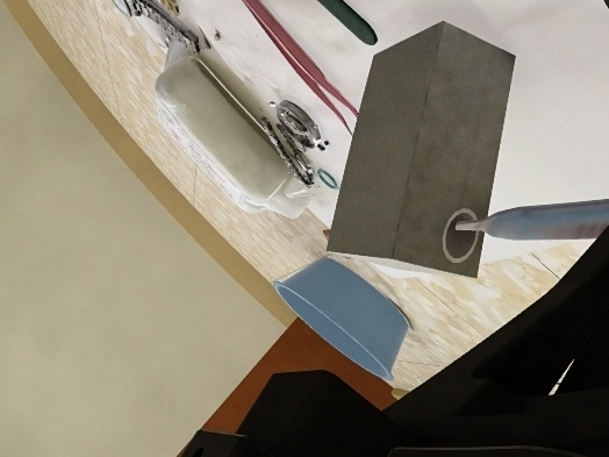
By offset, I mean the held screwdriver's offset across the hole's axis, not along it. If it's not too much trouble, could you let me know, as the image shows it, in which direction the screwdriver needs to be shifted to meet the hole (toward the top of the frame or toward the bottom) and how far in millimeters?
Toward the bottom of the frame, 3.1 mm

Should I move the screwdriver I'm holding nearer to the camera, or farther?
I should move it farther.

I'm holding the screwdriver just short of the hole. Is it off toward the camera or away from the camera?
It's off toward the camera.
